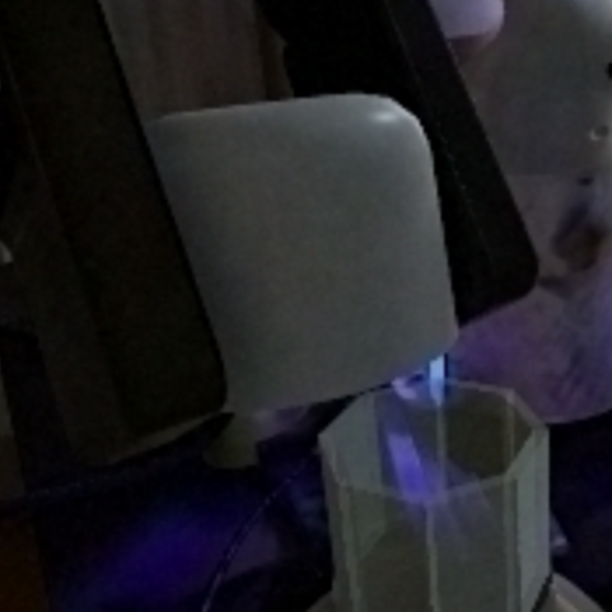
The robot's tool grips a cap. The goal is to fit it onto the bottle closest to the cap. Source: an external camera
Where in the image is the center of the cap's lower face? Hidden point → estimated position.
(307, 355)
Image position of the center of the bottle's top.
(433, 432)
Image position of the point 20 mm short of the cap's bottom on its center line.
(271, 142)
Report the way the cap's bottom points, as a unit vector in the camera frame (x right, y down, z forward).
[0.12, 0.97, 0.20]
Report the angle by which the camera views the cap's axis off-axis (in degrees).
74°
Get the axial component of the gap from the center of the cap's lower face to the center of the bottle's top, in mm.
10.5 mm
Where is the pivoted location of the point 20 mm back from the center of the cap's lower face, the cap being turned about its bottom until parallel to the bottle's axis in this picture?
(279, 146)
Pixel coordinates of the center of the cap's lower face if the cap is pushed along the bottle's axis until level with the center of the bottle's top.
(319, 450)
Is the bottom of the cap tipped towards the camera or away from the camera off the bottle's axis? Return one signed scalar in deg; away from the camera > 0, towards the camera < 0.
-10
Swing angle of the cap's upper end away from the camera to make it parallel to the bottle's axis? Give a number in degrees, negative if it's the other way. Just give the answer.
-10
